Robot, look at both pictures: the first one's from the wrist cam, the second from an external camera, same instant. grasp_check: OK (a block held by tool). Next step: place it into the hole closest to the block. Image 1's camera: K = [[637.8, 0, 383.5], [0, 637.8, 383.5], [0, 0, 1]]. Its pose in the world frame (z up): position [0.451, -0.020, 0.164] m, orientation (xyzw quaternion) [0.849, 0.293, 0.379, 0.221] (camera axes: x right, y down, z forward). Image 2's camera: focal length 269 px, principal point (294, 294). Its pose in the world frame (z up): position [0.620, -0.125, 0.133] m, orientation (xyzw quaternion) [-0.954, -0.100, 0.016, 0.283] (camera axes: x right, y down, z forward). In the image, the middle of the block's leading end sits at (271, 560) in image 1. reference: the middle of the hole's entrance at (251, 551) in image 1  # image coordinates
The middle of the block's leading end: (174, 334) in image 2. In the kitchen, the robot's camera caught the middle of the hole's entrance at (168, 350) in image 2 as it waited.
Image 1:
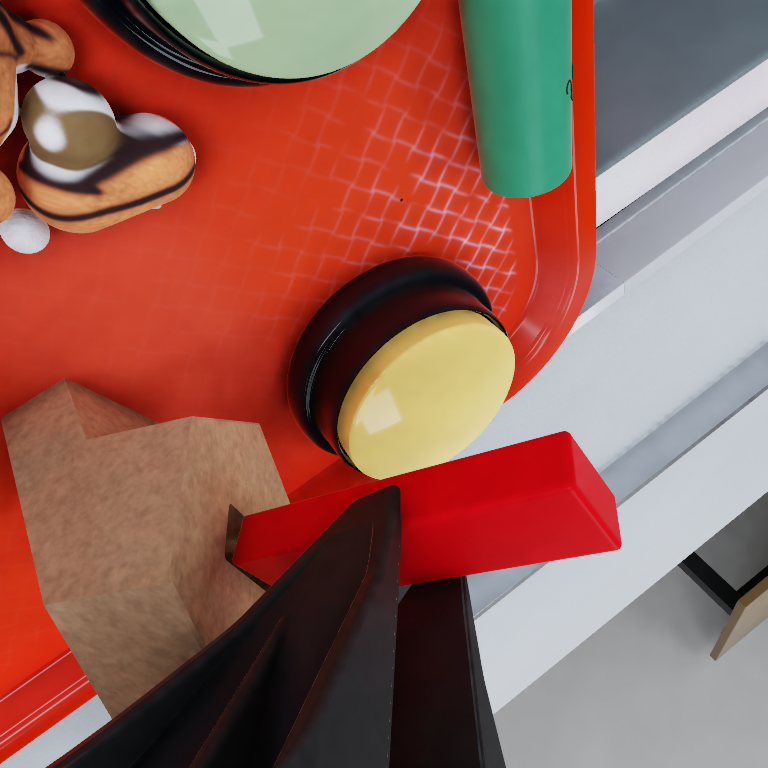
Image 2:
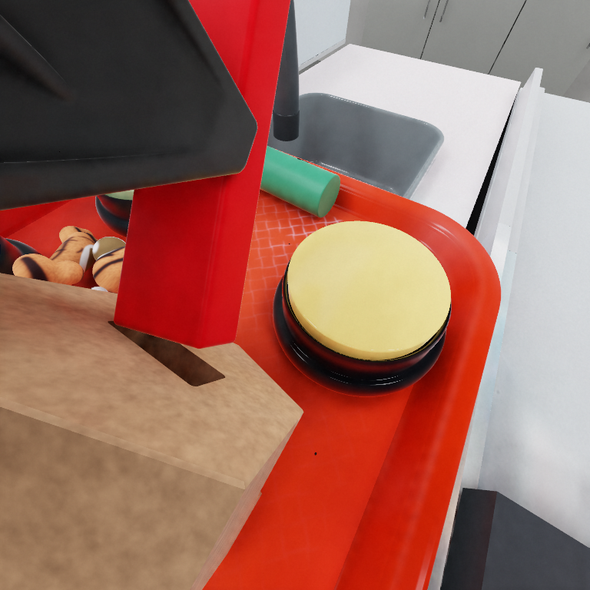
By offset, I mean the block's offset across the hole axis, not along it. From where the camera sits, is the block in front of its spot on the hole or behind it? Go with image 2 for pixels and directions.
in front

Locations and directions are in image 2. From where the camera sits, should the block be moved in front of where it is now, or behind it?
behind

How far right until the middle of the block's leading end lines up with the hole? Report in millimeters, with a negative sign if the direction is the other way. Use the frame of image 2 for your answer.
0.7

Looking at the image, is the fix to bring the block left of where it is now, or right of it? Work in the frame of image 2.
The fix is to bring it right.

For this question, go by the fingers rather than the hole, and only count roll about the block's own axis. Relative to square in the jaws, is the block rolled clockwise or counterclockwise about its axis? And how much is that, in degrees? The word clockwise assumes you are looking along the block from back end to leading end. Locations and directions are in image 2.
10° counterclockwise

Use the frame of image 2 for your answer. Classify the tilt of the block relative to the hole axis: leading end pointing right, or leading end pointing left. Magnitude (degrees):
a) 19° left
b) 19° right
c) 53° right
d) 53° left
b

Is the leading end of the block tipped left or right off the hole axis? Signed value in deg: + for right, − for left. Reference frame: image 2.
19

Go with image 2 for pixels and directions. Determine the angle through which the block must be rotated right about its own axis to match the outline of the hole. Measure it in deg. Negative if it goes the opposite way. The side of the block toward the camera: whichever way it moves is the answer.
6

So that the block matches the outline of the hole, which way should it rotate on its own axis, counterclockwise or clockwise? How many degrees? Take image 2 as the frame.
6° counterclockwise
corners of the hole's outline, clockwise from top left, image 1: (229, 502), (274, 545), (272, 596), (224, 558)
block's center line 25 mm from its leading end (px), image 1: (344, 545)
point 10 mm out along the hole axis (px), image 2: (187, 317)
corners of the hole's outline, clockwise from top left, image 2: (104, 320), (151, 323), (227, 377), (193, 387)
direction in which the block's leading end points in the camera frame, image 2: [-0.16, 0.99, 0.01]
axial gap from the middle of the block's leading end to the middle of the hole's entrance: 5.5 mm
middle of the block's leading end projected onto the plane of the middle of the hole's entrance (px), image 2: (163, 353)
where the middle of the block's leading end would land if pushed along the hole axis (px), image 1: (253, 563)

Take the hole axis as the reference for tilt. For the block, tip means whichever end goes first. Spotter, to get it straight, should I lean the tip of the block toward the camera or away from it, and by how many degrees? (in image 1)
Toward the camera, 20°
